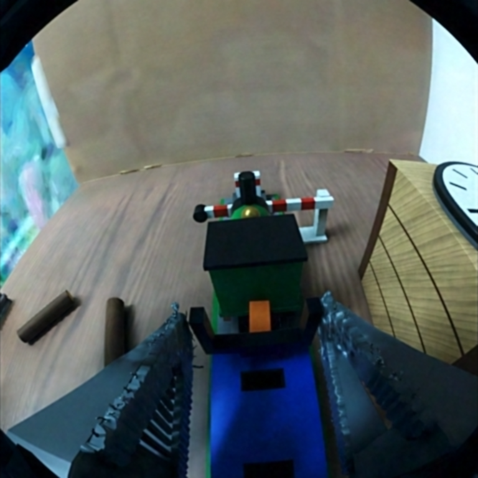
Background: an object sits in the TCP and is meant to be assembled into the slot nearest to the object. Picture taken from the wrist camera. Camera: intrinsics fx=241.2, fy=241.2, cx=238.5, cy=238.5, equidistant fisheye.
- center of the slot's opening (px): (262, 379)
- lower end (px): (258, 351)
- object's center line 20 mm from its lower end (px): (257, 336)
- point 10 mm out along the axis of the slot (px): (262, 375)
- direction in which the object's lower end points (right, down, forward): [0.10, 0.75, 0.65]
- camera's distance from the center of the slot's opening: 13.7 cm
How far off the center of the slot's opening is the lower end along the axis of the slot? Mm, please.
Can't tell exactly from nearly end-on: roughly 3 to 18 mm. A side view would help.
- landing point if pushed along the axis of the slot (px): (259, 355)
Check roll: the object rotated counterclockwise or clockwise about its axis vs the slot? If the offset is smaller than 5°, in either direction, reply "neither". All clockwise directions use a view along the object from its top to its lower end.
neither
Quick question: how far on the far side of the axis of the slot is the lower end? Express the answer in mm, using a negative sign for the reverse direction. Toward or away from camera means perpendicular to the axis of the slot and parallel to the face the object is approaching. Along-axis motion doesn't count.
14.8
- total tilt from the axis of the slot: 1°
